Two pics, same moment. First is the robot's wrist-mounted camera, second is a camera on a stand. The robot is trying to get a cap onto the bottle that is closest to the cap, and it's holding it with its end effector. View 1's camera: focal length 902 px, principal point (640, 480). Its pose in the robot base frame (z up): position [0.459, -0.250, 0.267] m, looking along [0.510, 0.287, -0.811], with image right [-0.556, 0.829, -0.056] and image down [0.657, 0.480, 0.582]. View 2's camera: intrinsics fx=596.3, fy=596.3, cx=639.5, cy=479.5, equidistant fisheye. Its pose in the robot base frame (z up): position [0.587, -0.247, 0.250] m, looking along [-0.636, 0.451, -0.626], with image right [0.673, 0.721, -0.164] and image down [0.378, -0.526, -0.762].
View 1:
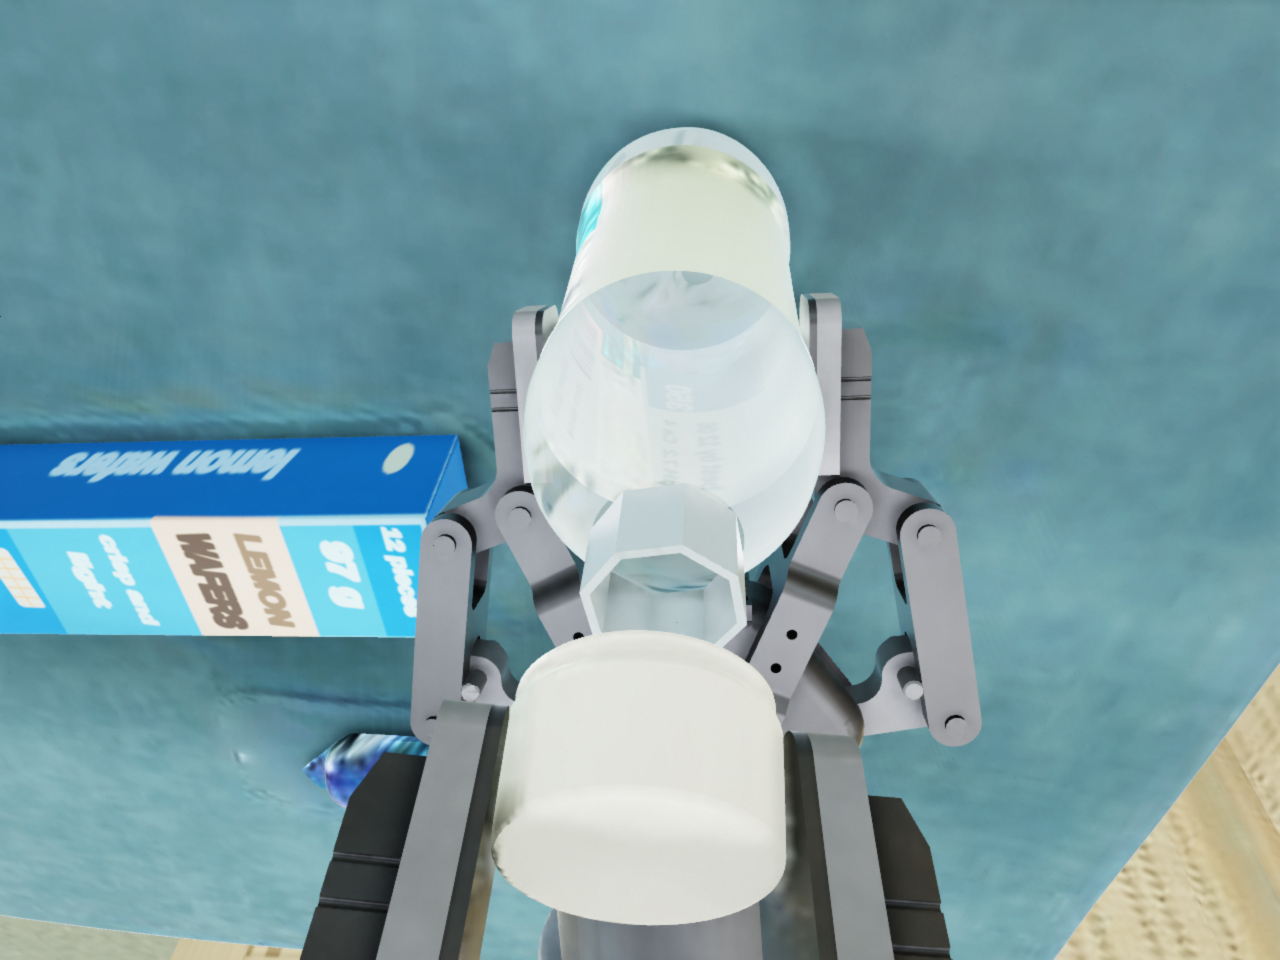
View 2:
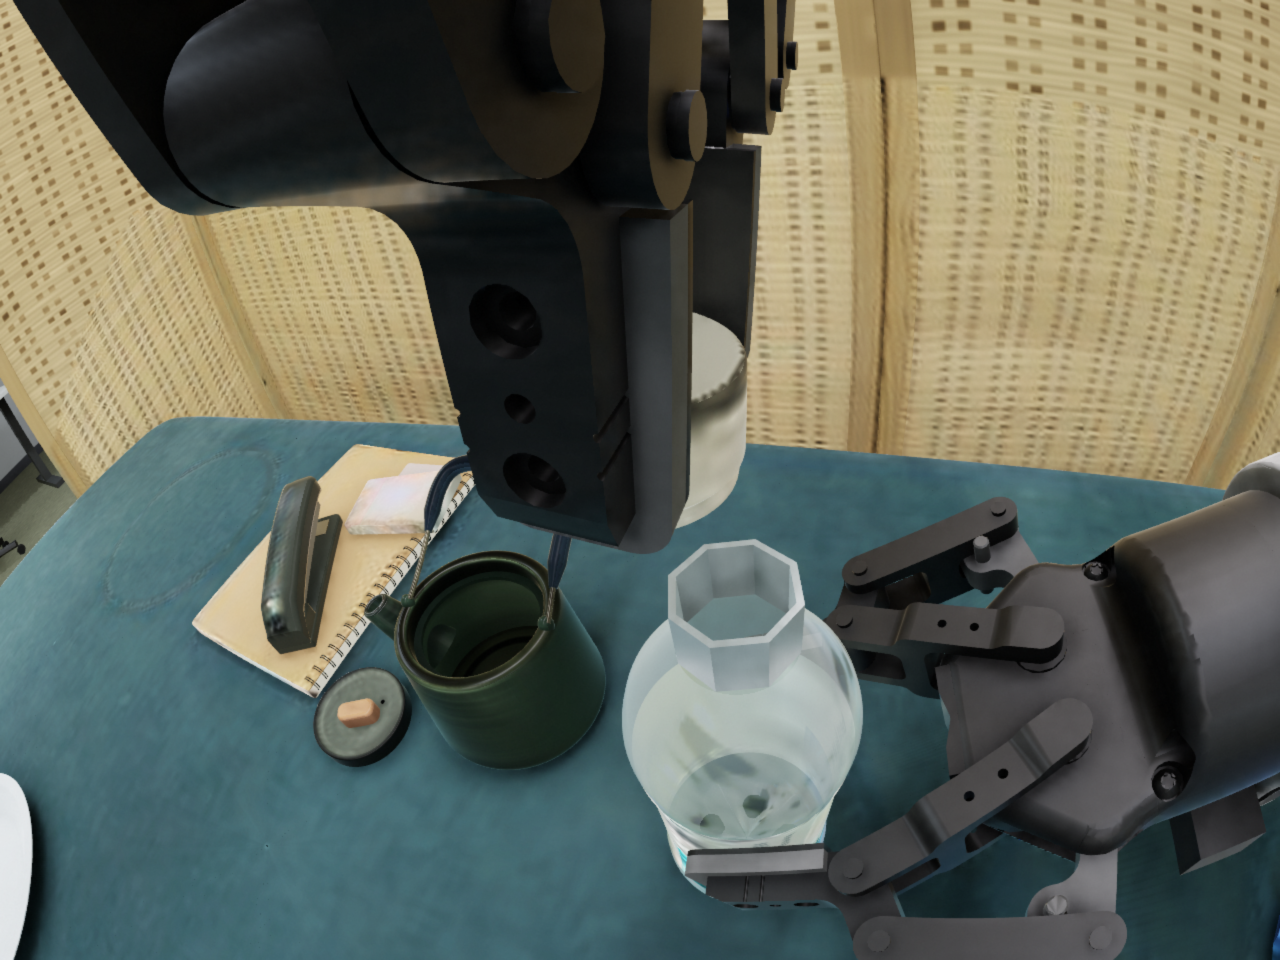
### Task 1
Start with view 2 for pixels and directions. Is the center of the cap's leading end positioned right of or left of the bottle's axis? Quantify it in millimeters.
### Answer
Left, 12 mm
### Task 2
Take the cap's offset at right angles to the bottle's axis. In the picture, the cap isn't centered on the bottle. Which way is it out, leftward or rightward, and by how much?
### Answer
Leftward, 12 mm
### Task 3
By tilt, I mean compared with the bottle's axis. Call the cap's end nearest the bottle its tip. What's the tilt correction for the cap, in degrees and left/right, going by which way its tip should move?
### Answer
7° right
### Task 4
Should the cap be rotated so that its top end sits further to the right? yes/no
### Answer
no
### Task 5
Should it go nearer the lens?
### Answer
Yes
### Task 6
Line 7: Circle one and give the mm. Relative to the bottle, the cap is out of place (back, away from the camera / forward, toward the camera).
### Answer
Back, away from the camera, 2 mm
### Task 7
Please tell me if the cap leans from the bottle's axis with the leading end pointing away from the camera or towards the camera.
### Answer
Away
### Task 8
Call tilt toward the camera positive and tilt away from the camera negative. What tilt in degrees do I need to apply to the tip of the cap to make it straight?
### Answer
+2°
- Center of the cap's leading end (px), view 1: (645, 708)
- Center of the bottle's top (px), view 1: (663, 609)
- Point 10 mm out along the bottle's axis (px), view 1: (661, 658)
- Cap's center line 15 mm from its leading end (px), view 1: (638, 833)
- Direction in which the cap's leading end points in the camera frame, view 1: [0.05, -0.68, 0.73]
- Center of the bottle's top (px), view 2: (734, 589)
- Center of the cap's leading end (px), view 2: (637, 463)
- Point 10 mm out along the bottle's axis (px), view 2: (731, 551)
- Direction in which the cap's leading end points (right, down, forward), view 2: [0.04, 0.76, 0.65]
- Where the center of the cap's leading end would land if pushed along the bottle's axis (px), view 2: (664, 590)
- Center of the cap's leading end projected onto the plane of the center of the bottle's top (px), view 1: (656, 544)
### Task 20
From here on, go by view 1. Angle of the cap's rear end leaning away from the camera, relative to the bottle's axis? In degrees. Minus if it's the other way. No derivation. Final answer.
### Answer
7
